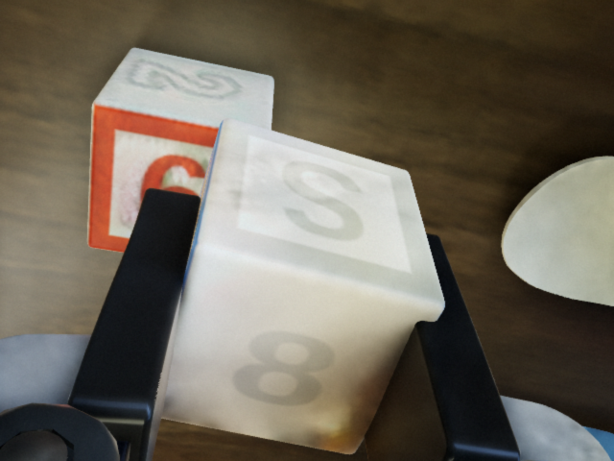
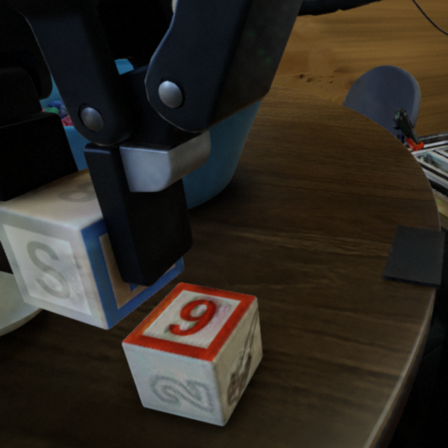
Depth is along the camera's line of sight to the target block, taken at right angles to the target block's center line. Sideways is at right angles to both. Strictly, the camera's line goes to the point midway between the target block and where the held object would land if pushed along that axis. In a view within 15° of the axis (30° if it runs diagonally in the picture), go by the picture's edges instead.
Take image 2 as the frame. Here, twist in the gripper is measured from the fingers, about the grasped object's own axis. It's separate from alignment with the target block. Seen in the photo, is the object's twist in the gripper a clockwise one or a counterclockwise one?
It's a clockwise twist.
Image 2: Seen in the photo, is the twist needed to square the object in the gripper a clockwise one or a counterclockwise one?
It's a counterclockwise twist.
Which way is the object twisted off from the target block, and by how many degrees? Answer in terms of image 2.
Clockwise, 6°
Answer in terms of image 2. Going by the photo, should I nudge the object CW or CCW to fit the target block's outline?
Nudge it 6° CCW.
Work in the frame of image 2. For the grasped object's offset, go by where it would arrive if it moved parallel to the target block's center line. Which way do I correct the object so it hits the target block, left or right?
right
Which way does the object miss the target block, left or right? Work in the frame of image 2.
left
